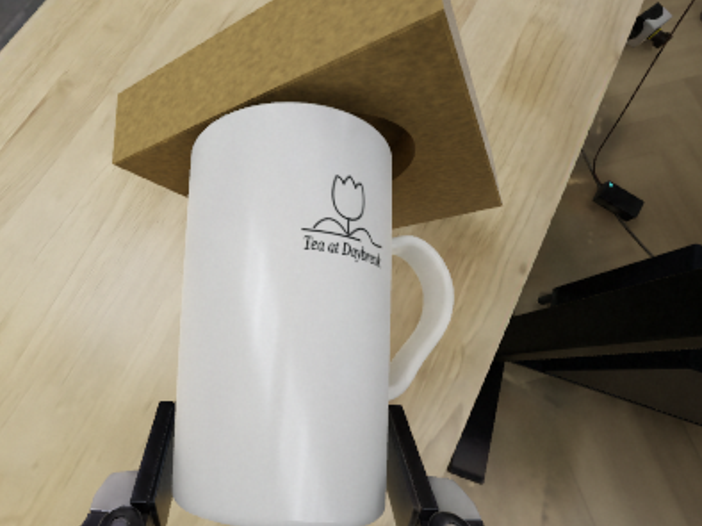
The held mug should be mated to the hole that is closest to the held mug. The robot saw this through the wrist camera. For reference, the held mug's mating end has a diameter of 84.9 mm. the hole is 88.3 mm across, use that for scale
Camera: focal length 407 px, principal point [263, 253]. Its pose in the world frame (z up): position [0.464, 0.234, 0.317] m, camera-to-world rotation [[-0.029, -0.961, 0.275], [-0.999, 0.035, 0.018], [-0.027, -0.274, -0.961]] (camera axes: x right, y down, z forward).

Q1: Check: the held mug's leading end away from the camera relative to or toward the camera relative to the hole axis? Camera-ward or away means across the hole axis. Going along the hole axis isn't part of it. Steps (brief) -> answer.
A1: Leading end at [289, 167], hole at [318, 167]
Gap along the axis ≈ 8.7 mm
Pushed straight in, it lands at [289, 150]
Its miss has a component of 19.6 px toward the camera
Scale that way ≈ 1.06 px/mm
Offset = 19.6 / 1.06 = 18.5 mm
Answer: Toward
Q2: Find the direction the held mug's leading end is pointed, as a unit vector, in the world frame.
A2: [0.99, -0.08, -0.08]
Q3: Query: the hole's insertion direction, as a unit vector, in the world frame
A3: [1.00, 0.00, 0.00]
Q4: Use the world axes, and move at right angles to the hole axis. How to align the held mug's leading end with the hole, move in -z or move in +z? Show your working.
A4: Move right ≈ 13.0 mm, along [0.00, -1.00, 0.10]
Move away from the camera ≈ 18.5 mm, along [0.00, -0.10, -1.00]
z: 13.0 × 0.1 + 18.5 × -1.0 = -17.2 mm
Answer: -z
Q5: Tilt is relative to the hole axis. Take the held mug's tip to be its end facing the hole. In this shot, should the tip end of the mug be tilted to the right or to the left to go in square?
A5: It should be tilted to the left.
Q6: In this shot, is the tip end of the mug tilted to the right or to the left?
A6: It's tilted to the right.
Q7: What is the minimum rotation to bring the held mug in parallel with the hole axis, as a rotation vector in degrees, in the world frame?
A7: [0, -5, 5]
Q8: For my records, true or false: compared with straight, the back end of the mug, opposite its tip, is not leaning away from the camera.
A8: True
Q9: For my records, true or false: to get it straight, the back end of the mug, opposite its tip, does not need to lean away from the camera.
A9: False
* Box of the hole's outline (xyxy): [227, 112, 415, 202]
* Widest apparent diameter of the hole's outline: 189 px
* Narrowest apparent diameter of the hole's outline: 89 px
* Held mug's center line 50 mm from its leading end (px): [286, 277]
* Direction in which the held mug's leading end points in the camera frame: [0.05, -0.94, 0.35]
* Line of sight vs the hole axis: 63 degrees
